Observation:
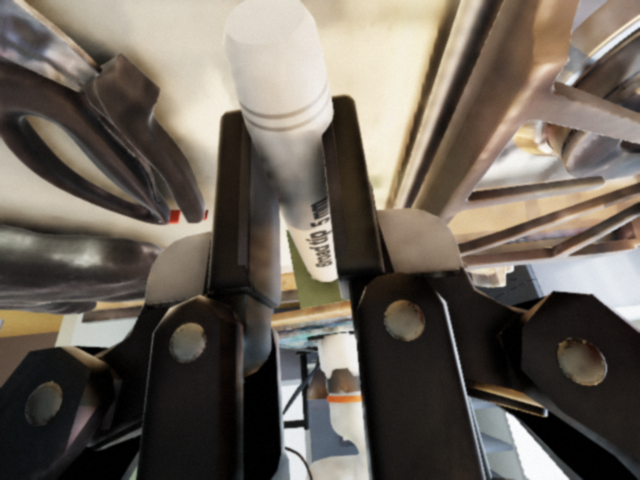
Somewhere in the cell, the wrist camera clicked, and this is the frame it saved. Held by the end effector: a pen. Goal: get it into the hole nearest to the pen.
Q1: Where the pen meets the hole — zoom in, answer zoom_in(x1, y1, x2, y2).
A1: zoom_in(210, 160, 380, 330)
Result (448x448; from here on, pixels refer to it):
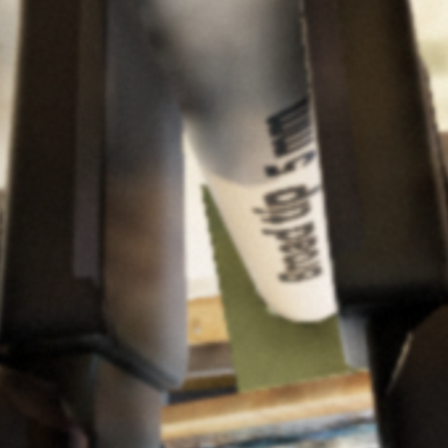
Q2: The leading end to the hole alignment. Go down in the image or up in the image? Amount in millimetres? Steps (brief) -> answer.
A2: Leading end at (305, 273), hole at (305, 275)
Gap along the axis ≈ 6.4 mm
Pushed straight in, it lands at (306, 271)
Its miss has a component of 3.3 px up in the image
Scale that way ≈ 5.33 px/mm
Offset = 3.3 / 5.33 = 0.6 mm
Answer: down, 0.6 mm
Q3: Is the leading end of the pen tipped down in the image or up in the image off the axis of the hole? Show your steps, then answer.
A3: Leading end at (305, 273)
50 mm back along its center line: (272, 142)
If it were straight, that would be at (300, 290)
The difference has a component of 148.3 px up in the image
At about 8.57 px/mm, that's 148.3 / 8.57 = 17.3 mm
Its tail end leans asin(17.3 / 50) = 20° that way, so its leading end points down in the image
Answer: down
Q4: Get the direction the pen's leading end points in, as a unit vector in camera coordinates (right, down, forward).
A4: [0.10, 0.39, 0.92]
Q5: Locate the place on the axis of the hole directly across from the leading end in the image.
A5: (304, 276)
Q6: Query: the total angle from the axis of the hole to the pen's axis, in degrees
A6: 21°
